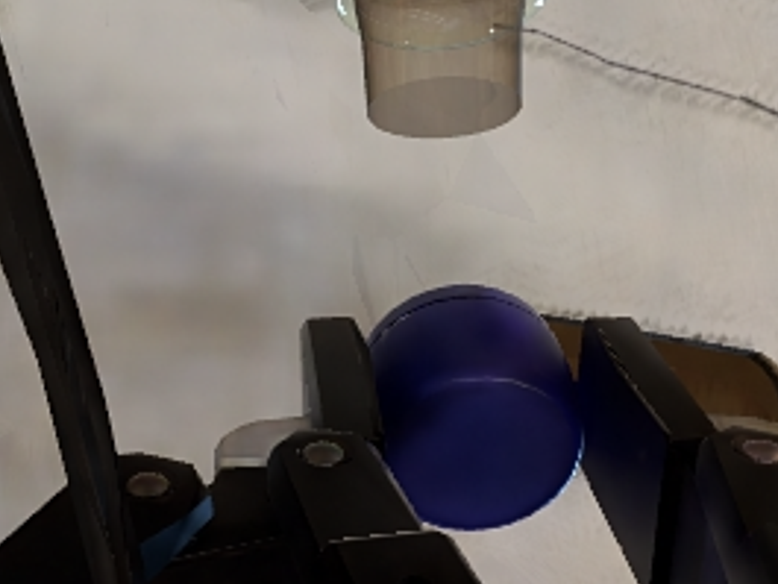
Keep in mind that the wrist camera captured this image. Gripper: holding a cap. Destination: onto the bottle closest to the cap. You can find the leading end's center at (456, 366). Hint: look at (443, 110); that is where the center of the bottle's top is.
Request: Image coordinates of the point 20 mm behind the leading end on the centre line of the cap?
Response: (477, 449)
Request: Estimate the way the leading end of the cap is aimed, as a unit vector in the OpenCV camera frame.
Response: [0.00, -0.52, 0.86]
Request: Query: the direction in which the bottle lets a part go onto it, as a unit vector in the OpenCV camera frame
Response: [0.01, -0.96, 0.27]
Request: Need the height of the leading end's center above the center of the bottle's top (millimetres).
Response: 37 mm
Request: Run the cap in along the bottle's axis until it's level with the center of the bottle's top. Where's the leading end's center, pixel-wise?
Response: (447, 138)
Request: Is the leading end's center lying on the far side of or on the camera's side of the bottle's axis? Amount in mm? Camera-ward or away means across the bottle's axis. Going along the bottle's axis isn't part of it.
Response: Far side, 11 mm
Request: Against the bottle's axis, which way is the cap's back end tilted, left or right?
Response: Right
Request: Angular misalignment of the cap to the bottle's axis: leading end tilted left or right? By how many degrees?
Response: Left, 7°
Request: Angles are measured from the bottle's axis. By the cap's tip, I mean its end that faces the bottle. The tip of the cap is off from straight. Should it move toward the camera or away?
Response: toward
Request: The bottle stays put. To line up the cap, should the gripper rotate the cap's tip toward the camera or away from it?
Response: Rotate the tip 43° toward the camera.
